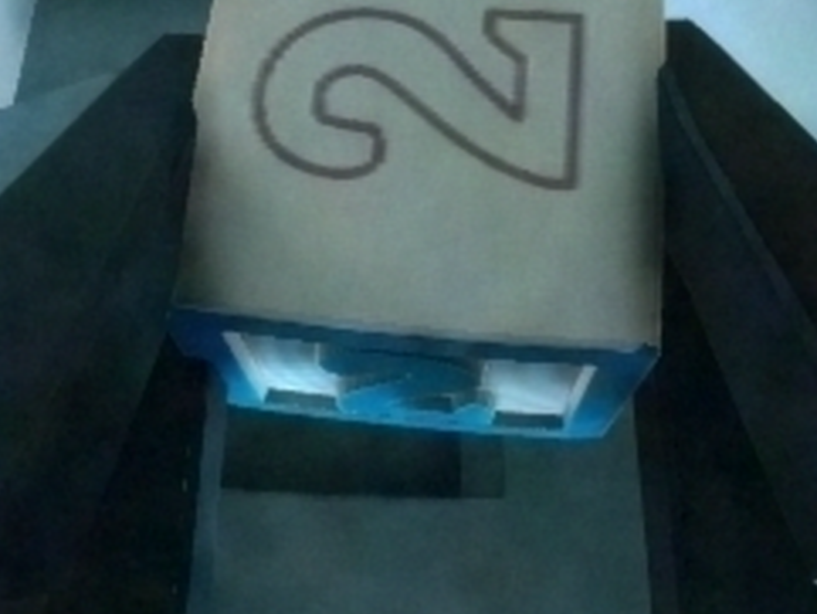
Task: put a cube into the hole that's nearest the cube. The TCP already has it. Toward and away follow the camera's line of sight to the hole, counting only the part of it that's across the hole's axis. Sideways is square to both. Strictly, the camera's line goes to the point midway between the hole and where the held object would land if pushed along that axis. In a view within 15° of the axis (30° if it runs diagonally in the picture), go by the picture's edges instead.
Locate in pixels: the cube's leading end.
[425, 251]

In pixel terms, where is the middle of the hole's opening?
[354, 356]

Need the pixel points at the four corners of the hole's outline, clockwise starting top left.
[211, 212], [491, 233], [506, 498], [197, 486]

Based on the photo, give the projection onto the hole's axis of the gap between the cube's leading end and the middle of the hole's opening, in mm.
36.4 mm

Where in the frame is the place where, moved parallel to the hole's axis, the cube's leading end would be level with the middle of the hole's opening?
[346, 377]

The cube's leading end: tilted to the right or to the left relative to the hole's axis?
right

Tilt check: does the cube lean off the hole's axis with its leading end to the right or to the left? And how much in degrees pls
right, 9°

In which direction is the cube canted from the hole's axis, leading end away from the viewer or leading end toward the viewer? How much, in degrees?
away, 10°

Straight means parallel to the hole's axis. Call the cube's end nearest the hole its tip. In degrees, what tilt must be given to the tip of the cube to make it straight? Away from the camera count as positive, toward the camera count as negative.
-10°

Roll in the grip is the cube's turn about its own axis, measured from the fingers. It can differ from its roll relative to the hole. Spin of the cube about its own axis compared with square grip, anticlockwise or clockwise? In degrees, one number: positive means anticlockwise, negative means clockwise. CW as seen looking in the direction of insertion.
-7

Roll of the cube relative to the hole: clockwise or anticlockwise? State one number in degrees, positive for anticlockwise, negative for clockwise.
-7

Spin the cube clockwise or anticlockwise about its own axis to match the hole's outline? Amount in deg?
anticlockwise, 7°

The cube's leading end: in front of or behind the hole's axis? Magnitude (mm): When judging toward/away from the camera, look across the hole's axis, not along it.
in front, 2.5 mm
